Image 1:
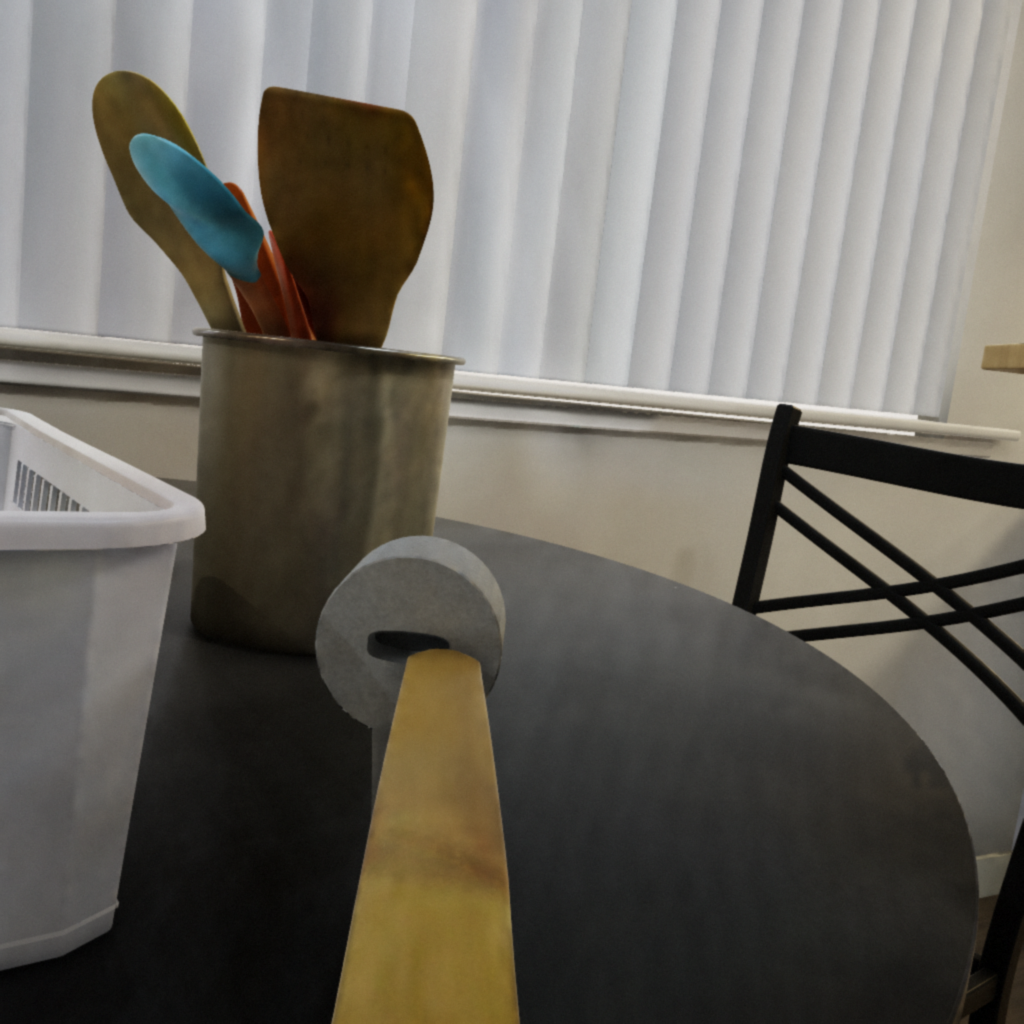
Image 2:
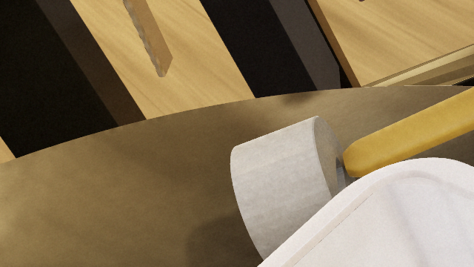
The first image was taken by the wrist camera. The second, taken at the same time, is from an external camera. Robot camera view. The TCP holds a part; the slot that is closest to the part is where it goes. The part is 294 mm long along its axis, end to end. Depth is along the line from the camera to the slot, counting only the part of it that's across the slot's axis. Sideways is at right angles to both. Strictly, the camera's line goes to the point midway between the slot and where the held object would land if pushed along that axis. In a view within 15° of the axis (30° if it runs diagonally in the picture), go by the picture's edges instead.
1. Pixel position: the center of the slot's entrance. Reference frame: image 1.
(408, 648)
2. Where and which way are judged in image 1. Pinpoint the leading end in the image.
(443, 659)
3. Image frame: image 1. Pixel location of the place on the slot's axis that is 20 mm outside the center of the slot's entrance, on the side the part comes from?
(398, 669)
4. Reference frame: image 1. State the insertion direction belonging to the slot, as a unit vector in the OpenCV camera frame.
[0.02, -0.14, 0.99]
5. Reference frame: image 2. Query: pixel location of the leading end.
(346, 164)
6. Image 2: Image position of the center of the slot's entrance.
(341, 179)
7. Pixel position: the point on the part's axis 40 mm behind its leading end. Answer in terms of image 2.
(442, 125)
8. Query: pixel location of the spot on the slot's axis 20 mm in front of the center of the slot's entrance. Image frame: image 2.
(390, 162)
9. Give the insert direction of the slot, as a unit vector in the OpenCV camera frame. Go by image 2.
[-0.90, 0.34, 0.27]
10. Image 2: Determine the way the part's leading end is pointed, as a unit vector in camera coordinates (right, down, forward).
[-0.90, 0.38, 0.21]
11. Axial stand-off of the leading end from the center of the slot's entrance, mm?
1.9 mm
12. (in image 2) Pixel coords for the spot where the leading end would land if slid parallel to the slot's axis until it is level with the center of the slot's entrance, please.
(341, 166)
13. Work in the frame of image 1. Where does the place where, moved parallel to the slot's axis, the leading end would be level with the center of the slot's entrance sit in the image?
(444, 657)
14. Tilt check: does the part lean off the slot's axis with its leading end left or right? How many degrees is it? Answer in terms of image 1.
Left, 4 degrees
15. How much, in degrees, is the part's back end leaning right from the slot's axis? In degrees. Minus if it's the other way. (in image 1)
4
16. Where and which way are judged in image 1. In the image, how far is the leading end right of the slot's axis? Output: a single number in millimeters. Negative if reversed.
10.3
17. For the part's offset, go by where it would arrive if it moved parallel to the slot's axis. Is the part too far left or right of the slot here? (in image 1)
right
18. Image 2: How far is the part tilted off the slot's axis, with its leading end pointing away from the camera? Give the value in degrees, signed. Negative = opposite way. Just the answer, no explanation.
-3
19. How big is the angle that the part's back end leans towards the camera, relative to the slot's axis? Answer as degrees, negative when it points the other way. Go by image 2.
-3
